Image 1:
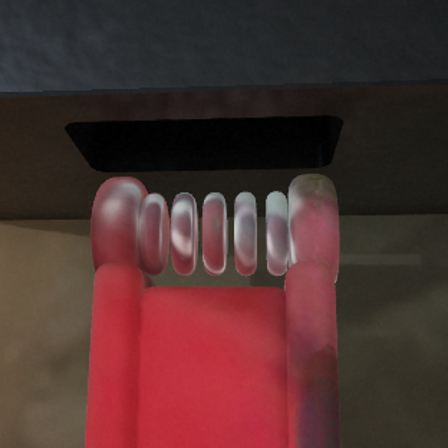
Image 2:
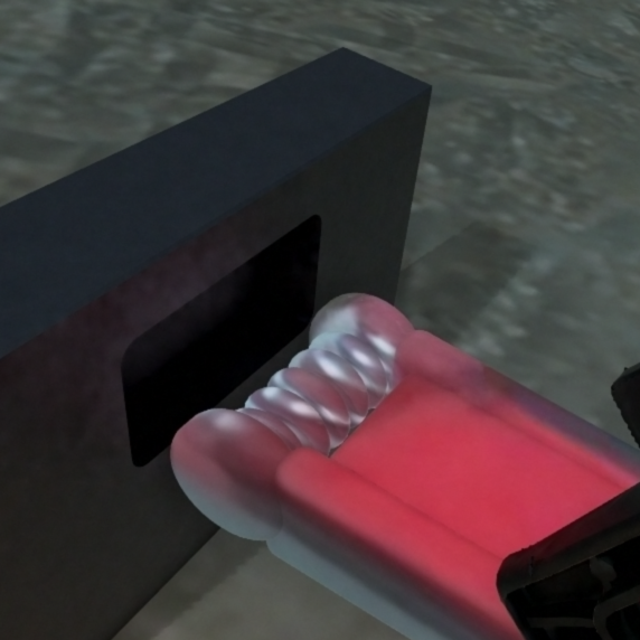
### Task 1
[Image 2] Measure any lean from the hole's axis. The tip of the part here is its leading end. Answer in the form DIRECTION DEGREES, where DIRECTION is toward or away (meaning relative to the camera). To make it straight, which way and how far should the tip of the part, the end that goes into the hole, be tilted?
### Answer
away 2
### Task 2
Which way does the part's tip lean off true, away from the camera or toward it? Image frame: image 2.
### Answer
Toward
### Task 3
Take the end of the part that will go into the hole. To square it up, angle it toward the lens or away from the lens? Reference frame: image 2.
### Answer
Away from the lens
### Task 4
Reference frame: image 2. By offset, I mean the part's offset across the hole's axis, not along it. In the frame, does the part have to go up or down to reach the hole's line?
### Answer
It has to go up in the frame.
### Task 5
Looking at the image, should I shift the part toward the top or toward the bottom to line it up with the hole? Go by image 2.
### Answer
Shift it toward the top of the image.
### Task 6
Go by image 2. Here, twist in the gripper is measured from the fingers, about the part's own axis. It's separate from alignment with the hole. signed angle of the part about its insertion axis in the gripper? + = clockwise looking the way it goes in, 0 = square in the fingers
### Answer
-4°
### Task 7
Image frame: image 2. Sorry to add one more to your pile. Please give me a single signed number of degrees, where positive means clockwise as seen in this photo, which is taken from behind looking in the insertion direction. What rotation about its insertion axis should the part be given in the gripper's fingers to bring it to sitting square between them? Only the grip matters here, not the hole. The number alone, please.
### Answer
4
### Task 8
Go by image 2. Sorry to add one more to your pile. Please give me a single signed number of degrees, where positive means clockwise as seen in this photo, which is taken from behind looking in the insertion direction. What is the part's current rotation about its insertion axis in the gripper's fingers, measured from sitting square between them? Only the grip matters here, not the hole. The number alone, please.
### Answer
-4
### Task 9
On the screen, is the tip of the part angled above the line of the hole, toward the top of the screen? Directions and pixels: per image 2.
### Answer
Yes
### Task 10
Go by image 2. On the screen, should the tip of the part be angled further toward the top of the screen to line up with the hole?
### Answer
No
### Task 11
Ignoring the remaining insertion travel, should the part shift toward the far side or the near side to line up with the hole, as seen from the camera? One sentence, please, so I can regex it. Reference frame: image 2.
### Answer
It should shift toward the near side.
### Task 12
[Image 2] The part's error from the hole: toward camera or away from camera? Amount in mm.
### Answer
Away from camera, 7 mm.
